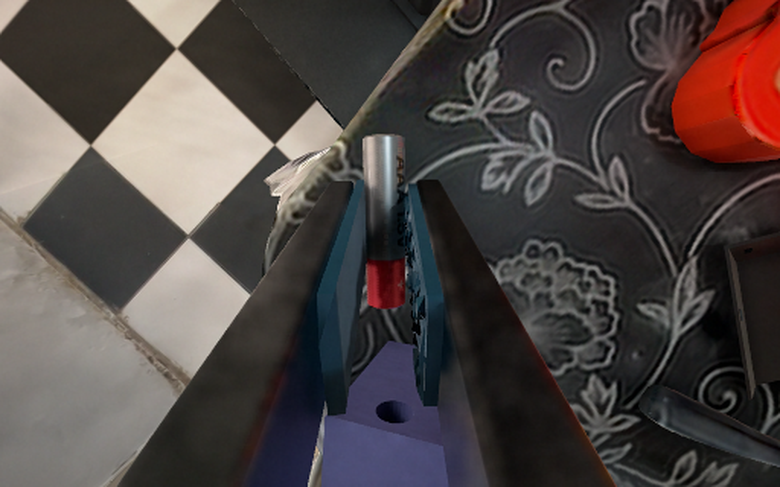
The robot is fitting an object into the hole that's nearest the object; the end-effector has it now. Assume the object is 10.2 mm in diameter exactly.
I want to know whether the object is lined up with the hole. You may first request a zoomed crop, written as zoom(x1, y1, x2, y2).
zoom(130, 67, 550, 487)
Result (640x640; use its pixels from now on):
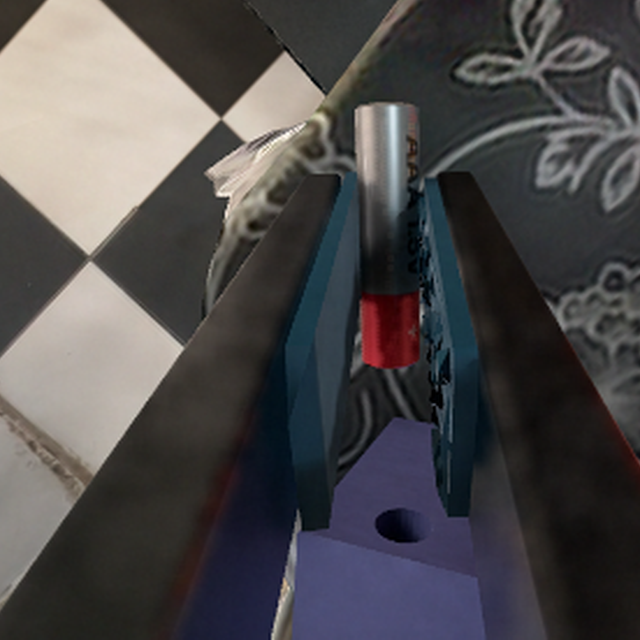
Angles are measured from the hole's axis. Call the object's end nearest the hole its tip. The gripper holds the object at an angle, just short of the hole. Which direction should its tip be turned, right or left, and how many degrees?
Left, 4 degrees
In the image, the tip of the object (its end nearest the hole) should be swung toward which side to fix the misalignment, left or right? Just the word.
left
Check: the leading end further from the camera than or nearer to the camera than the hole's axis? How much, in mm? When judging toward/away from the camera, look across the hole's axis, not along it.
nearer, 2.1 mm
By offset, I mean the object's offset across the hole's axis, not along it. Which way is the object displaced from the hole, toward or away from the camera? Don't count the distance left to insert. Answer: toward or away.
toward
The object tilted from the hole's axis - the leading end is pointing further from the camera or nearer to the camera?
further
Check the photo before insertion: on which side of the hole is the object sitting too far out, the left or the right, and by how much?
The left, 4.3 mm
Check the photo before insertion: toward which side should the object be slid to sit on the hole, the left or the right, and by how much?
The right, 4.3 mm
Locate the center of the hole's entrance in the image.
x=403, y=525
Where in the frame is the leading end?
x=390, y=364
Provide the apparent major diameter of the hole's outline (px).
58 px
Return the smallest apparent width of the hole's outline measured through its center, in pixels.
34 px
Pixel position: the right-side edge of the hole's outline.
x=432, y=527
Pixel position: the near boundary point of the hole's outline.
x=402, y=543
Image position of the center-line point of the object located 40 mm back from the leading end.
x=387, y=132
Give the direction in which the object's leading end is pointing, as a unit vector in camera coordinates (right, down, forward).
[0.01, 0.98, 0.19]
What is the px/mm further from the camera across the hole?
3.2
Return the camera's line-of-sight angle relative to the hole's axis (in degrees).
58 degrees
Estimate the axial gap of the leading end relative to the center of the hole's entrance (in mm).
31.3 mm
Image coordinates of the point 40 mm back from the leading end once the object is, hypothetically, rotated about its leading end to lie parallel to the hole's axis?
x=406, y=134
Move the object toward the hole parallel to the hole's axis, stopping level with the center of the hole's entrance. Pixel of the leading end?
x=379, y=530
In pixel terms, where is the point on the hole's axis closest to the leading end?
x=415, y=363
